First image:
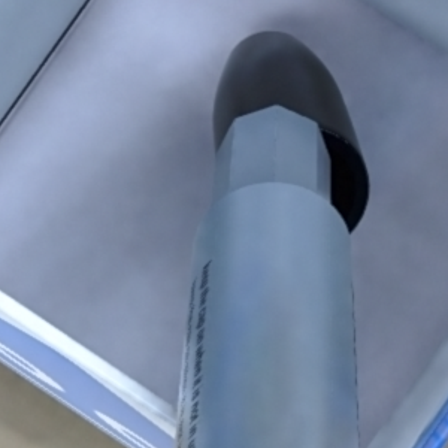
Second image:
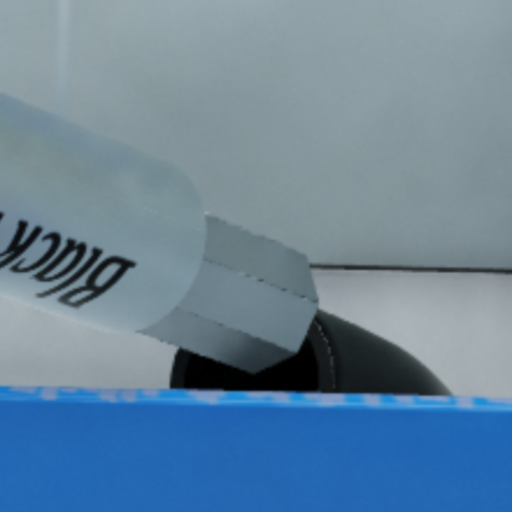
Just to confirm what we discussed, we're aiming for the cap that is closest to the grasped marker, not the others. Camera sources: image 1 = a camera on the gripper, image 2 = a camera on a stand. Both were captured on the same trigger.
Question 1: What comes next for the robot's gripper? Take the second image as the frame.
Swing the grasped marker's tail end 6 degrees closer to the camera, pivoting on its leading end. Move the grasped marker 8.8 mm down in the image. Then guide it straight in.
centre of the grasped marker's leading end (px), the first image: (272, 157)
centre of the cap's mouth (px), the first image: (295, 195)
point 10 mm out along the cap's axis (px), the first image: (301, 225)
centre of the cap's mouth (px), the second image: (250, 381)
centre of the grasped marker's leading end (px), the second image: (260, 305)
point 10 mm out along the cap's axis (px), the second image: (212, 367)
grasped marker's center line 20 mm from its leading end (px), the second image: (166, 269)
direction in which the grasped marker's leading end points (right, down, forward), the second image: [0.52, 0.21, 0.83]
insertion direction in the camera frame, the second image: [0.42, 0.20, 0.88]
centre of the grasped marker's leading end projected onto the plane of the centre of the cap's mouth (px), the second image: (275, 311)
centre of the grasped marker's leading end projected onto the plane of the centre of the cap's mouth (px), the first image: (270, 146)

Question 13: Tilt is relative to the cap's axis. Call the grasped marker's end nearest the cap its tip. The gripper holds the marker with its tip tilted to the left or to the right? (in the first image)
The tip is tilted to the right.

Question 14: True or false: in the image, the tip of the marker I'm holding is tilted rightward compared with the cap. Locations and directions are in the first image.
True
